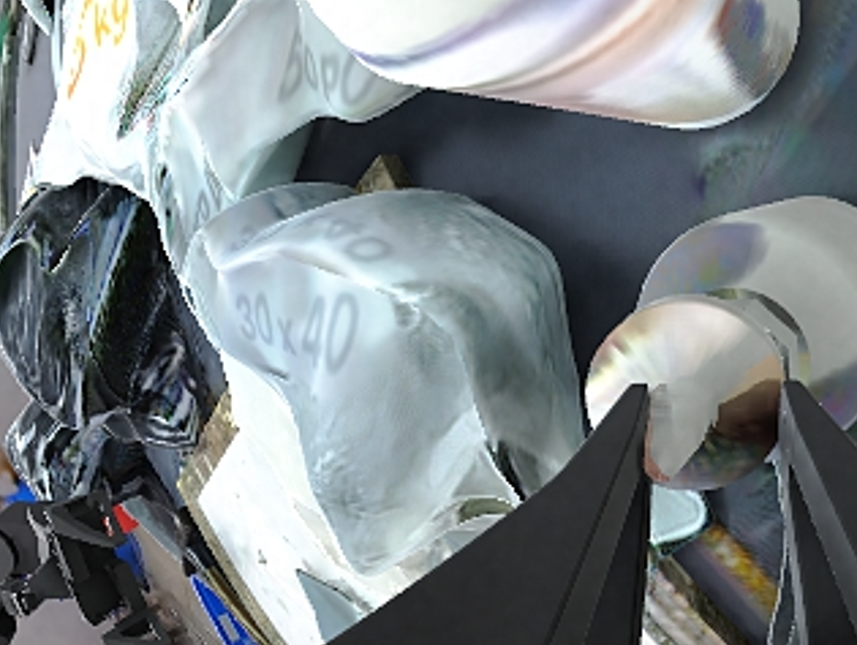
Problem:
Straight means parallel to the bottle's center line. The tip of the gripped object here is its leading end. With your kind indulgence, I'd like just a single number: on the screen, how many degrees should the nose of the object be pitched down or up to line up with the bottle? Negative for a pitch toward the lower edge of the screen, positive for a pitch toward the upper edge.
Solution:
+2°
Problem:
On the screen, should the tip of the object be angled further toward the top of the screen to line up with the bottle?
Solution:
Yes
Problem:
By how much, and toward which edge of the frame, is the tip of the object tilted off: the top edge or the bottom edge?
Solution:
2° toward the bottom edge
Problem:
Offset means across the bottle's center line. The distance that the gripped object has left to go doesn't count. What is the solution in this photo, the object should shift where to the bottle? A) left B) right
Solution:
B
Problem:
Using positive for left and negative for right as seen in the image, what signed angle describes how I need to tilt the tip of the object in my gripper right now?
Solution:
-13°
